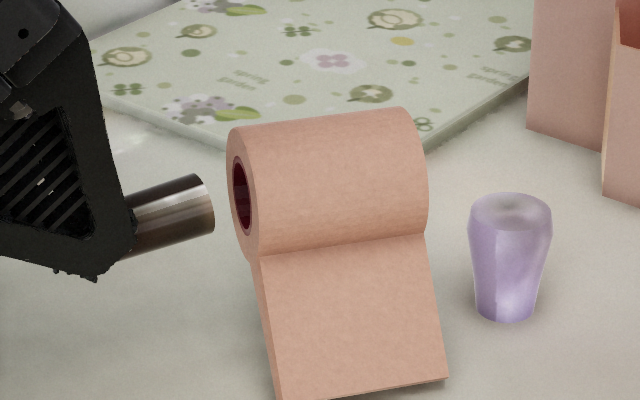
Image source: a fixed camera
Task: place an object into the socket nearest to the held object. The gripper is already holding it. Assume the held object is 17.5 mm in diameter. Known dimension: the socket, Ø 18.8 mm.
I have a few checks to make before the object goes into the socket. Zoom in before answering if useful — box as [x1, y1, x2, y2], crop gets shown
[120, 100, 300, 280]
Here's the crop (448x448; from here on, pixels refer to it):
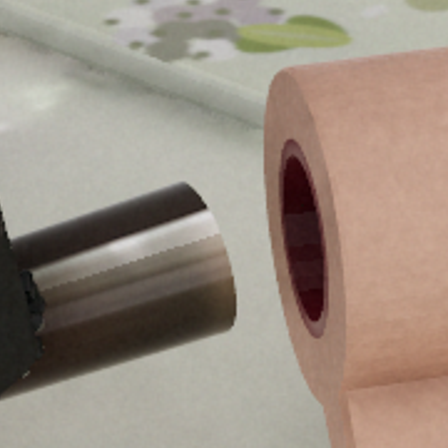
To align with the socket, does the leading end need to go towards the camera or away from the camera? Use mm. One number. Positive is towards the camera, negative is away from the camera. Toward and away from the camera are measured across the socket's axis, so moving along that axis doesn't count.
-0.1
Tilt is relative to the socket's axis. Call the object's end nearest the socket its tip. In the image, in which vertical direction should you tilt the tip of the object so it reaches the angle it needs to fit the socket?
Down
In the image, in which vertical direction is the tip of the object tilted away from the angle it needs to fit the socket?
Up
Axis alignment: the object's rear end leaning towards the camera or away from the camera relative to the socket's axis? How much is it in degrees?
towards, 8 degrees
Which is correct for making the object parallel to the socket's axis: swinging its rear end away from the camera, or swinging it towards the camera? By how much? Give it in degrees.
away, 8 degrees
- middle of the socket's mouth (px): (303, 238)
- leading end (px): (202, 257)
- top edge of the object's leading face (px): (179, 181)
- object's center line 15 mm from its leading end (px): (78, 297)
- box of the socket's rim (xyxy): [283, 155, 324, 322]
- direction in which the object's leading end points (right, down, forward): [0.88, -0.29, 0.38]
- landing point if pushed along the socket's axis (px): (304, 243)
